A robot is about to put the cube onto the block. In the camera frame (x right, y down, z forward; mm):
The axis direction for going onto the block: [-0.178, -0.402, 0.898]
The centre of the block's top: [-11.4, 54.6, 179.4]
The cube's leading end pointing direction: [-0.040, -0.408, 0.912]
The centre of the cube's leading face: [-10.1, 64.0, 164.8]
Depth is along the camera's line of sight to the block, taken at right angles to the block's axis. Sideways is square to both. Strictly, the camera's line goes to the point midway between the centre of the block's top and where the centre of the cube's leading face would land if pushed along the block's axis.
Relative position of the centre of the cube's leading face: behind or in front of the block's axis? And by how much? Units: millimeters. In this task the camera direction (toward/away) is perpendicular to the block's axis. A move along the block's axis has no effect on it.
2.4 mm behind

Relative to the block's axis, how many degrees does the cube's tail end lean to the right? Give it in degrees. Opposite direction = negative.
-8

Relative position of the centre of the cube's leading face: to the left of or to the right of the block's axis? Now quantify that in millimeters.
2.0 mm left
